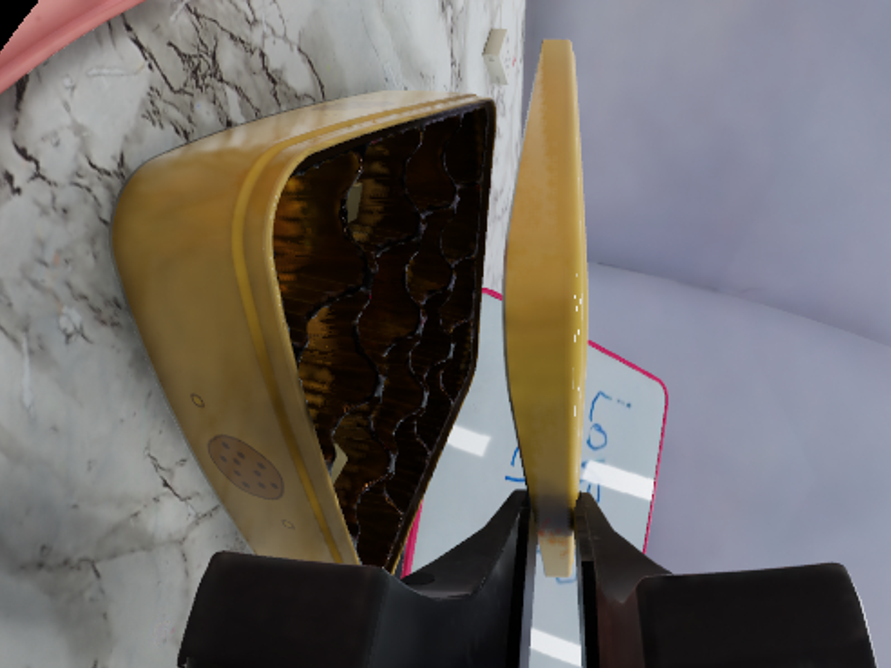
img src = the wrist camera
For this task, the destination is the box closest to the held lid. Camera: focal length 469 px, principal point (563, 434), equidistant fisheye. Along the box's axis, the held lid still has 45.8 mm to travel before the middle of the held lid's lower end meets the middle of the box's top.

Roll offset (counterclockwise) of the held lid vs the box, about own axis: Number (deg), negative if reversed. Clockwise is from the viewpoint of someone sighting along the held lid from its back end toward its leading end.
17
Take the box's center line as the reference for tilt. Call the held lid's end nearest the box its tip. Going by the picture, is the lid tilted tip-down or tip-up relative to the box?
tip-down
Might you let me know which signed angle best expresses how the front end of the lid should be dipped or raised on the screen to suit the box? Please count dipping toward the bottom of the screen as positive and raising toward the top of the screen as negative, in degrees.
-11°
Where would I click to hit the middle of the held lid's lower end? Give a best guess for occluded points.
(541, 310)
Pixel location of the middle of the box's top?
(429, 326)
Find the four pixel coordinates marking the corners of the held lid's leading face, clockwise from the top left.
(542, 31), (551, 309), (545, 585), (492, 319)
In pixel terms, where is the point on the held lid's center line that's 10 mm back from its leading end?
(565, 310)
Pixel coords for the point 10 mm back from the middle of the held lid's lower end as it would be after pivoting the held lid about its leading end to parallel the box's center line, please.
(565, 315)
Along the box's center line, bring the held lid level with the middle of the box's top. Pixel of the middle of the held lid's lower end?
(436, 293)
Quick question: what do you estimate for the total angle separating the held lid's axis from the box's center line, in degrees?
11
